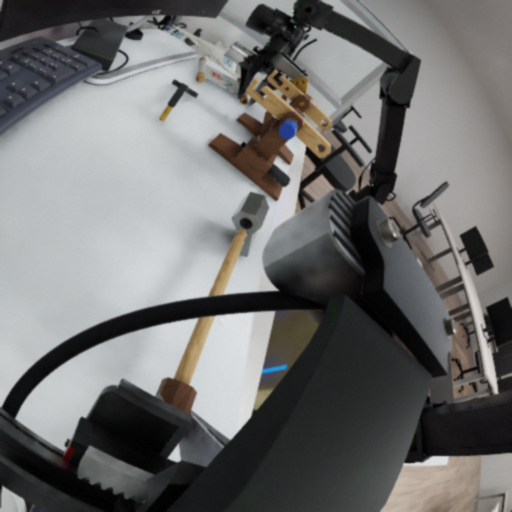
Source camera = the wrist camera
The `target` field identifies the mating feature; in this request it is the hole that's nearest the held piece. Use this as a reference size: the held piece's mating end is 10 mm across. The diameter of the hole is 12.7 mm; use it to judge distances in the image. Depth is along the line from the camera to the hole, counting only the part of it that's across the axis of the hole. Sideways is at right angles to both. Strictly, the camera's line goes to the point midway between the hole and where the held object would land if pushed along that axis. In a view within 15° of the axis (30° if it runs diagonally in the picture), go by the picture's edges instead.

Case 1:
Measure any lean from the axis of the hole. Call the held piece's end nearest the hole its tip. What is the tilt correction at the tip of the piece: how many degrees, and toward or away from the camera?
5° toward the camera
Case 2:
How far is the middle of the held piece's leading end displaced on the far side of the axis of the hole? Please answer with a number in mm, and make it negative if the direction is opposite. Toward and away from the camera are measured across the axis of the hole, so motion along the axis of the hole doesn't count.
6.0
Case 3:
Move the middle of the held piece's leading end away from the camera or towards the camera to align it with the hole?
Towards
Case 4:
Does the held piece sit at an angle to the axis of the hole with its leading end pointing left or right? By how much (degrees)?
Left, 1°
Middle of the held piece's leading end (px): [242, 231]
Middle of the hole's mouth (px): [246, 223]
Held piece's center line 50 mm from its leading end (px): [227, 267]
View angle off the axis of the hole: 42°
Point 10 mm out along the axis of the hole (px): [242, 230]
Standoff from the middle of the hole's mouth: 5.2 mm
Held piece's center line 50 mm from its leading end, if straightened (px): [224, 269]
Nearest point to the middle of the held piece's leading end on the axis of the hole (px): [244, 226]
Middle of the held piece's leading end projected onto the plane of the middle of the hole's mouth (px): [244, 227]
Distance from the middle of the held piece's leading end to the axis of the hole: 6.0 mm
